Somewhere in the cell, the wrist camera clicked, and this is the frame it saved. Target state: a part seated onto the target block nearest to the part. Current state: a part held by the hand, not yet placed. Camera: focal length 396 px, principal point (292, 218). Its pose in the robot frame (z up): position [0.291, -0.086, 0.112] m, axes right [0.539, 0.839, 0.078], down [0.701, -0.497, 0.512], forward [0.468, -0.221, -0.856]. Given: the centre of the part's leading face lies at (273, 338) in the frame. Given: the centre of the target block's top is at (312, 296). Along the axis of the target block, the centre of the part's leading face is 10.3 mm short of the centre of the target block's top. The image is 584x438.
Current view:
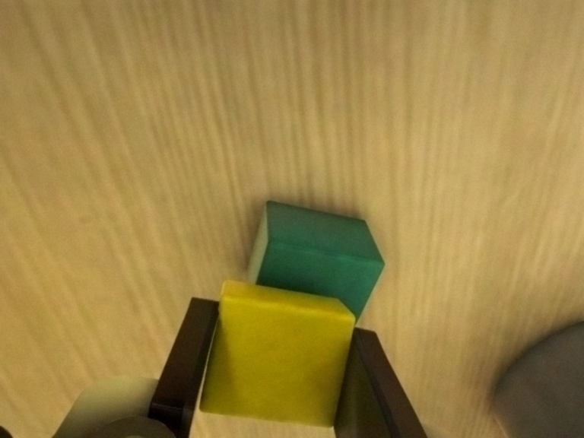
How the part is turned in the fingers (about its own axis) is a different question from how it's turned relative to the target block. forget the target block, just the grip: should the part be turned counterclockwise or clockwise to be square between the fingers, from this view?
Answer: clockwise
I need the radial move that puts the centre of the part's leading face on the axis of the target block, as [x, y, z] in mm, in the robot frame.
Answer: [2.3, 12.8, 0.0]
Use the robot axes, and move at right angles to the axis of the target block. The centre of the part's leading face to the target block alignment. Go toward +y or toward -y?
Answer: +y
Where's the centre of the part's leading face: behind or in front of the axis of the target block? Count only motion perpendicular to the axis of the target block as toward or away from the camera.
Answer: Behind
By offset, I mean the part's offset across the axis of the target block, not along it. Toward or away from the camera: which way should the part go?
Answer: Toward the camera
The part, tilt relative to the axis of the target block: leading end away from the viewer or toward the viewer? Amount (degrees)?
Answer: Away, 27°
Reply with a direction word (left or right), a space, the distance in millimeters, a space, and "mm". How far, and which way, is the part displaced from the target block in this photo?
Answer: left 12.4 mm
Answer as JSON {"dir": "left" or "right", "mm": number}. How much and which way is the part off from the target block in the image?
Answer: {"dir": "left", "mm": 12.4}
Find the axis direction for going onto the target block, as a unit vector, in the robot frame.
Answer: [0.00, 0.00, -1.00]
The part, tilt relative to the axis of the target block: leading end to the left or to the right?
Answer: Left
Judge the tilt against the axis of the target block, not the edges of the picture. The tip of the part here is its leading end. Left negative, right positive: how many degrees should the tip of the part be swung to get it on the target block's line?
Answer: 6°
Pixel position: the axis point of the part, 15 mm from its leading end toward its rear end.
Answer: (278, 360)
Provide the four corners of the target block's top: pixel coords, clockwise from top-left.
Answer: (268, 241), (387, 263), (349, 342), (242, 327)
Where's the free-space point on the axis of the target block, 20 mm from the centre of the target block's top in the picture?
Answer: (322, 351)
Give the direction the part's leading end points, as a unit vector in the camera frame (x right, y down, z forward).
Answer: [-0.13, -0.05, 0.99]
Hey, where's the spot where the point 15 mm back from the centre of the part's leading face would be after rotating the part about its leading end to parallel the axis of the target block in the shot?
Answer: (275, 386)
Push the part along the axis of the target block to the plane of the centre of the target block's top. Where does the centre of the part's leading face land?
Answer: (271, 311)
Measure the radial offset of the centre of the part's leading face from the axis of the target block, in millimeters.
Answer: 13.0 mm
